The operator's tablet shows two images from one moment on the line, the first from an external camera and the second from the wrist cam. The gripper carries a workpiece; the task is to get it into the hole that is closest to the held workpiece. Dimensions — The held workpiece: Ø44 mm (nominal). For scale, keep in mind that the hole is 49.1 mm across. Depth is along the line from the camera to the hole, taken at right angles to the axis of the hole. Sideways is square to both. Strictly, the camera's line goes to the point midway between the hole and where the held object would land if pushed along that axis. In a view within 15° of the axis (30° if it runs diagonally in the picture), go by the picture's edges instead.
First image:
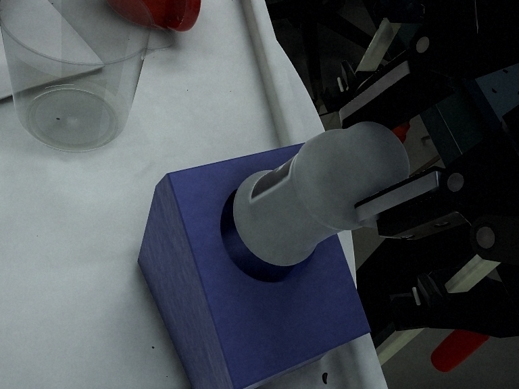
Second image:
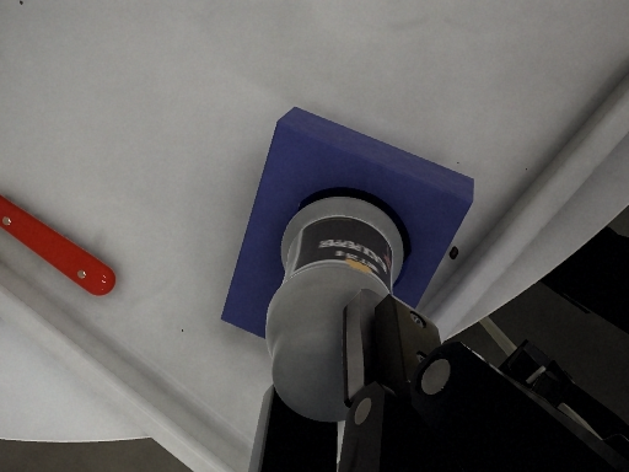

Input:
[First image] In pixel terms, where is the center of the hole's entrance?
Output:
[270, 228]
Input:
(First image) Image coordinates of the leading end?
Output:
[275, 218]
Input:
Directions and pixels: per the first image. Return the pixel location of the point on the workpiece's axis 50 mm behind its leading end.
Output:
[345, 176]
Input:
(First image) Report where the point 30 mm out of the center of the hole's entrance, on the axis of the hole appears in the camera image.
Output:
[300, 215]
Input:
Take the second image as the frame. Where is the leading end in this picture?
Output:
[341, 251]
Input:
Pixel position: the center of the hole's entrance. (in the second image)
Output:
[346, 246]
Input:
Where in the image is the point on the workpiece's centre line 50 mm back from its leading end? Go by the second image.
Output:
[331, 335]
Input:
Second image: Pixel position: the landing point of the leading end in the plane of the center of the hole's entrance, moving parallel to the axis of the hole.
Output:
[347, 239]
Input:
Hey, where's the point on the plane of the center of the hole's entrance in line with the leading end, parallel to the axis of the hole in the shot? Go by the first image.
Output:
[267, 222]
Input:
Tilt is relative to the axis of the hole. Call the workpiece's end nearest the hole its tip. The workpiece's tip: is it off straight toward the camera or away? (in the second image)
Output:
Away, by 4°.
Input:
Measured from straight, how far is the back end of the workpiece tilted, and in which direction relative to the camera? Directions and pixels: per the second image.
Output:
4°, toward the camera
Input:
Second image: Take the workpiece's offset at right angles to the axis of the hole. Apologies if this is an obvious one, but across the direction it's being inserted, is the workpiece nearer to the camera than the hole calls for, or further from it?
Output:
nearer
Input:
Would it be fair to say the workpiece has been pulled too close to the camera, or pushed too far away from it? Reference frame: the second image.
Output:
pulled
